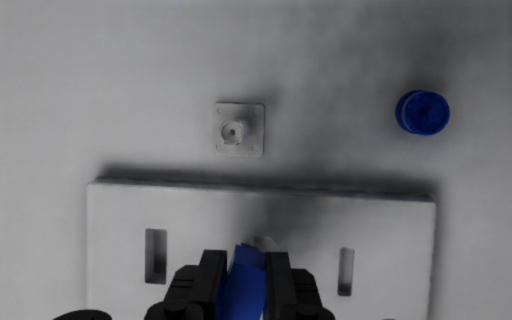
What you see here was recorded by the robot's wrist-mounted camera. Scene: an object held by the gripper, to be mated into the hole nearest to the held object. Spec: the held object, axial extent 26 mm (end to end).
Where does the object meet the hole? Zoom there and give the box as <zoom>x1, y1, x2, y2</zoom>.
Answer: <zoom>200, 210, 310, 320</zoom>
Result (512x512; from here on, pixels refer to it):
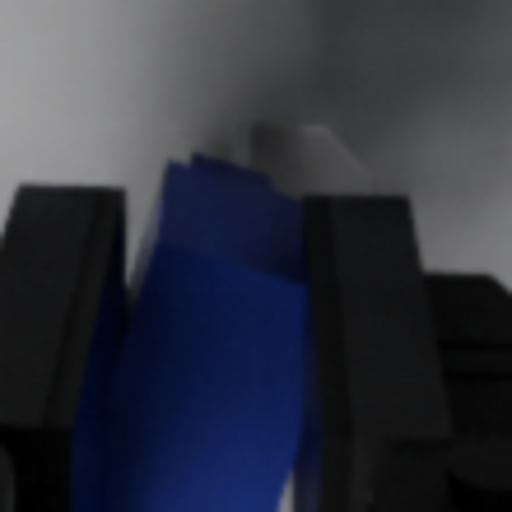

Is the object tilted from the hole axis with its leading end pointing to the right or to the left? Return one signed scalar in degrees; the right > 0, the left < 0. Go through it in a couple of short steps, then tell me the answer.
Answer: Leading end at [212, 273]
20 mm back along its center line: [203, 385]
If it were straight, that would be at [172, 380]
The difference has a component of 31.6 px to the right
At about 15.84 px/mm, that's 31.6 / 15.84 = 2.0 mm
Its rear end leans asin(2.0 / 20) = 6° that way, so its leading end points to the left
So: -6

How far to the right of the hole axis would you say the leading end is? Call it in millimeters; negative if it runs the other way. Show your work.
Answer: Leading end at [212, 273], hole at [299, 250]
Gap along the axis ≈ 2.2 mm
Pushed straight in, it lands at [215, 263]
Its miss has a component of 75.6 px to the left
Scale that way ≈ 13.88 px/mm
Offset = 75.6 / 13.88 = 5.4 mm
So: -5.4

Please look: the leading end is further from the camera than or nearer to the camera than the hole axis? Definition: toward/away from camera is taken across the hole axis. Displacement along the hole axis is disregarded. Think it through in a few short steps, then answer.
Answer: Leading end at [212, 273], hole at [299, 250]
Gap along the axis ≈ 2.2 mm
Pushed straight in, it lands at [215, 263]
Its miss has a component of 39.6 px further from the camera
Scale that way ≈ 13.27 px/mm
Offset = 39.6 / 13.27 = 3.0 mm
So: Further

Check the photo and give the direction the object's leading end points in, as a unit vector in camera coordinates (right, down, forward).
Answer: [0.01, -0.14, 0.99]

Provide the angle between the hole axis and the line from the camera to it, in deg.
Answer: 19°

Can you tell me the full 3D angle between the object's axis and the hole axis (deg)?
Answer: 6°
